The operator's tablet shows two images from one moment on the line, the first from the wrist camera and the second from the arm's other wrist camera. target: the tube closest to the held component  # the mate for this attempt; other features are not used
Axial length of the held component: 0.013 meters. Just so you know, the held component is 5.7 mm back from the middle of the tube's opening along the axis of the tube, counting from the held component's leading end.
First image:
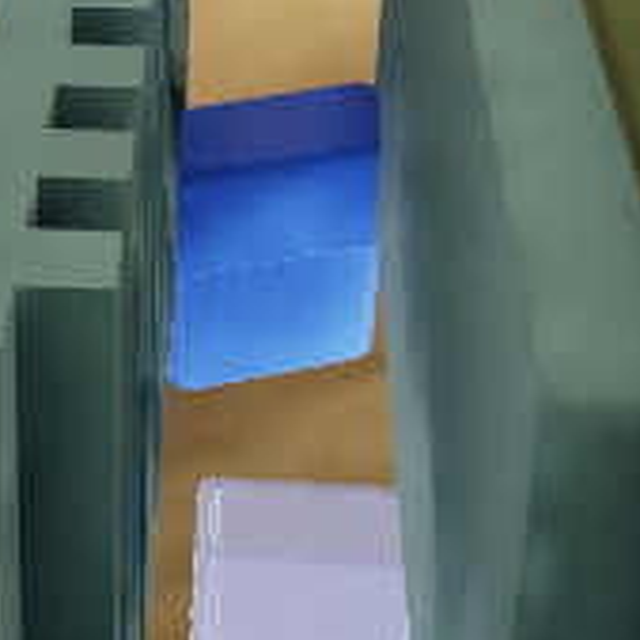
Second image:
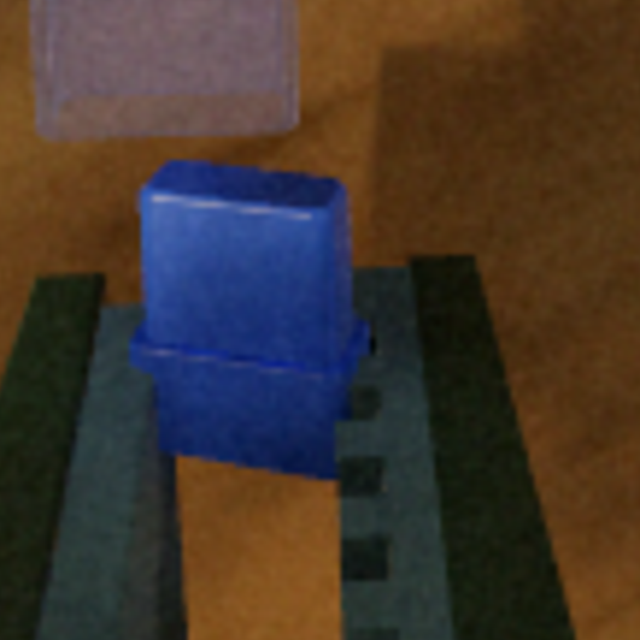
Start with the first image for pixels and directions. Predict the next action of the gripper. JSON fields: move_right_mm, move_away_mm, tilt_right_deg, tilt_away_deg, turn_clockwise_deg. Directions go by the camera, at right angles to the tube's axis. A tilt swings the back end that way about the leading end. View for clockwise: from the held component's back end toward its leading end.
{"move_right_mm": 2.9, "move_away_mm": -4.6, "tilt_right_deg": 1, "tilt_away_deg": 0, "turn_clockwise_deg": 18}
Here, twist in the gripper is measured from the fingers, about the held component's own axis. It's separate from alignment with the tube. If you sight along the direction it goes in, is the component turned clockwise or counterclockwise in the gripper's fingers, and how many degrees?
Counterclockwise, 18 degrees
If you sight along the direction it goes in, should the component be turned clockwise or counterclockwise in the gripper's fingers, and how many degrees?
Clockwise, 18 degrees
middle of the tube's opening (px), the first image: (315,522)
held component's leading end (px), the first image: (264,350)
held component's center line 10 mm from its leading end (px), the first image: (272,176)
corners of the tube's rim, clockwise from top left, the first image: (211,485), (420,495), (424,562), (207,550)
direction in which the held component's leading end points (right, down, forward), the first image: [-0.03, 0.84, 0.54]
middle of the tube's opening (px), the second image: (171,111)
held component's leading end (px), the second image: (243,183)
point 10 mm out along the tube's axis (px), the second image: (180,333)
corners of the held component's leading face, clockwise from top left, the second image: (164,155), (352,176), (329,214), (133,191)
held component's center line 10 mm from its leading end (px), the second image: (252,384)
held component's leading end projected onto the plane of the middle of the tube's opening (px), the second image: (239,63)
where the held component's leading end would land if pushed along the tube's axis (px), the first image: (258,440)
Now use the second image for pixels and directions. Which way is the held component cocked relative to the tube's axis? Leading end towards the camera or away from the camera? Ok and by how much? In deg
0°
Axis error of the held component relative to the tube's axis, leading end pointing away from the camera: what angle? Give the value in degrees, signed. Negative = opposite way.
0
